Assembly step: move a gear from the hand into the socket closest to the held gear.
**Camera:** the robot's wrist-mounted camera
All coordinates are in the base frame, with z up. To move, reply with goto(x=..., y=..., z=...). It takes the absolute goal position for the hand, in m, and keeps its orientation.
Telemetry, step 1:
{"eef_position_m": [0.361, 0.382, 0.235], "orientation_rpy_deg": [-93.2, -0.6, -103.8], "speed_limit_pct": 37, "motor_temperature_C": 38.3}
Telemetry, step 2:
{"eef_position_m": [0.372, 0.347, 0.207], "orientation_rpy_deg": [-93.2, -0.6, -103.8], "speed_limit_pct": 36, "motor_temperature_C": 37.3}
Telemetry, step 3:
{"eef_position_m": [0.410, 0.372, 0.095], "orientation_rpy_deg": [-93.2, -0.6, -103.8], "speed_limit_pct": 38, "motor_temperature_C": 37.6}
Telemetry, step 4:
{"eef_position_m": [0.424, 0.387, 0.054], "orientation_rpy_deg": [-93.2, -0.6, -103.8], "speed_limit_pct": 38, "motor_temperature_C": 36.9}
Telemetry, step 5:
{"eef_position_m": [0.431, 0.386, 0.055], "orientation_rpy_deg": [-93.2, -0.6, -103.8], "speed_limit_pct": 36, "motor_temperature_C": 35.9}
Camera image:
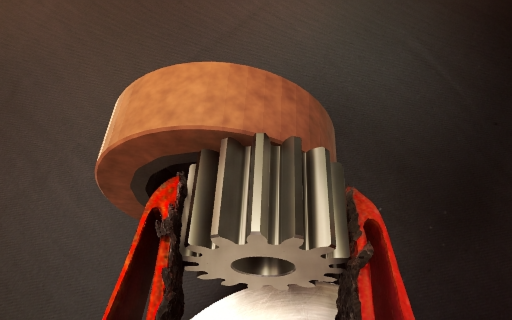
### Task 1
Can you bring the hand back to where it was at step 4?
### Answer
goto(x=0.424, y=0.387, z=0.054)
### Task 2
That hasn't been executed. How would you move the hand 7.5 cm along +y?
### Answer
goto(x=0.431, y=0.461, z=0.055)
